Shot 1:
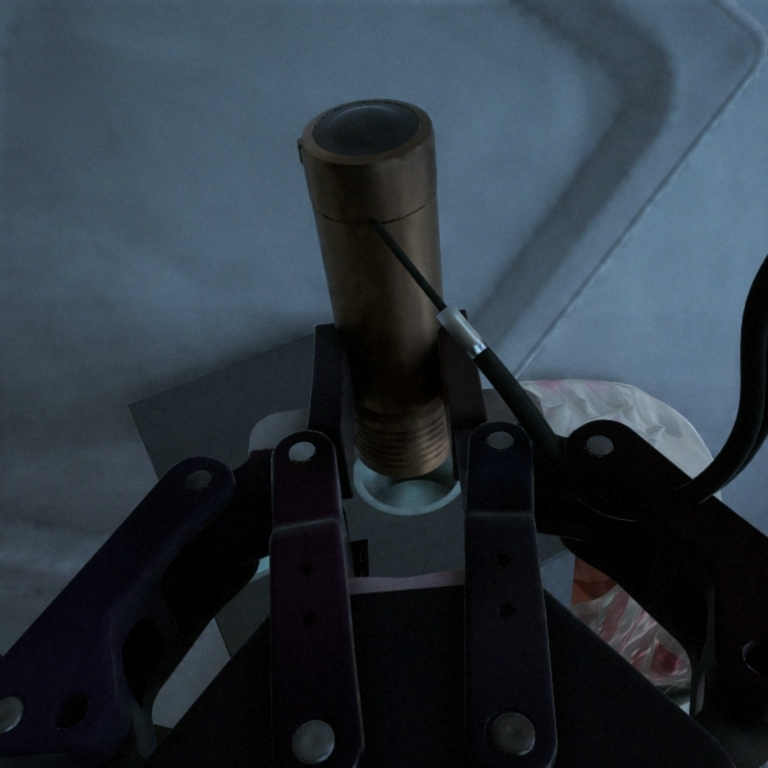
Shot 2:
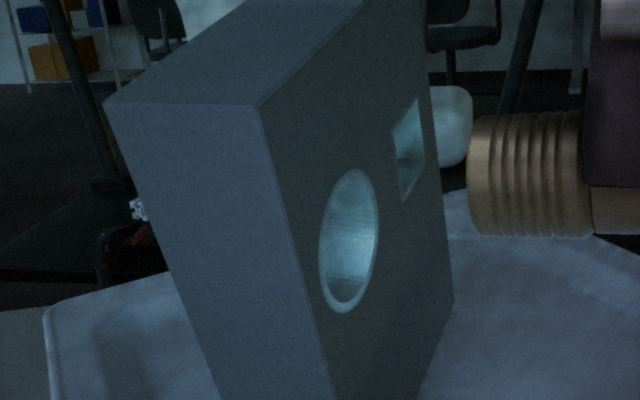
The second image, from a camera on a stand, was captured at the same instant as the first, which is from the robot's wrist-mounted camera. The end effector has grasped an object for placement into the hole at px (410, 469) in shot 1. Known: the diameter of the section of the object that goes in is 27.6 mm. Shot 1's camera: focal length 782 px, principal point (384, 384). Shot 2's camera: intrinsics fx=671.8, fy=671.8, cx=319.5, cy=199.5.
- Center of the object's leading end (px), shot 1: (404, 438)
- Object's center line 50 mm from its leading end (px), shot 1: (386, 296)
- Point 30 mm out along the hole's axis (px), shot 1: (402, 399)
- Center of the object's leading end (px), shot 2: (481, 176)
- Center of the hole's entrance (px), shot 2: (351, 241)
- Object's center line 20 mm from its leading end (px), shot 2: (574, 174)
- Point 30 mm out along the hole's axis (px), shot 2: (467, 254)
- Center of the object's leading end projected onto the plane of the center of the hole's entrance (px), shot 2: (352, 168)
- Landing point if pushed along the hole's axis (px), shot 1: (414, 515)
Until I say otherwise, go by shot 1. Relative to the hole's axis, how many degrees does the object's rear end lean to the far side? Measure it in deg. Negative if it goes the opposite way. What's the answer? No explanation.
-5
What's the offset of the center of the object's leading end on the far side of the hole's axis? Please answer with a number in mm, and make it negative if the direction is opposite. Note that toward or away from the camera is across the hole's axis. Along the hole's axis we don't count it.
-18.6
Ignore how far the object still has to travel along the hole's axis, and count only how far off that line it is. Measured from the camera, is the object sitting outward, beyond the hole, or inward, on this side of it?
Inward
